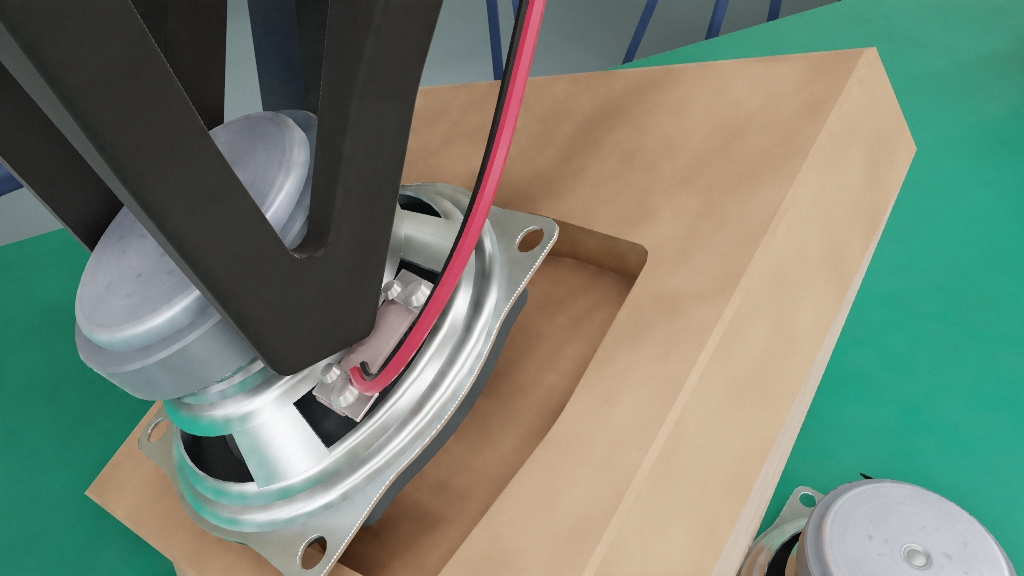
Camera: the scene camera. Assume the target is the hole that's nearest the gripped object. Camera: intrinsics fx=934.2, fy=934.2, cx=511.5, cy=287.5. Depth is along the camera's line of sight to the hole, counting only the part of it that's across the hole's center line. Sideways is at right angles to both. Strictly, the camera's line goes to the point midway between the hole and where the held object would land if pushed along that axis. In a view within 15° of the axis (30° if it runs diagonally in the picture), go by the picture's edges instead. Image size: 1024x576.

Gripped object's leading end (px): (342, 353)
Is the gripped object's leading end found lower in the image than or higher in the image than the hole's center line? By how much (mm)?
Lower, 7.5 mm
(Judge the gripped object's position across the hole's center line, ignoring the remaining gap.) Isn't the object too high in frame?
No
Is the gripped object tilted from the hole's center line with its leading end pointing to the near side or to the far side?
Far side
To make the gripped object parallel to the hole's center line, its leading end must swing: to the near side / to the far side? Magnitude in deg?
Near side, 3°
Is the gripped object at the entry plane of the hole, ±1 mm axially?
No
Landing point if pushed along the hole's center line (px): (396, 401)
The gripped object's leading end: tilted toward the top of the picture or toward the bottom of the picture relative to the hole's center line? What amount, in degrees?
Up, 1°
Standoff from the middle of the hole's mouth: 14.5 mm
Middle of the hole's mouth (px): (421, 365)
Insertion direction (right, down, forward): [0.54, 0.61, 0.58]
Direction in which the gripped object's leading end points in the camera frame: [0.52, 0.58, 0.62]
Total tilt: 3°
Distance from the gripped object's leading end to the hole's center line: 7.8 mm
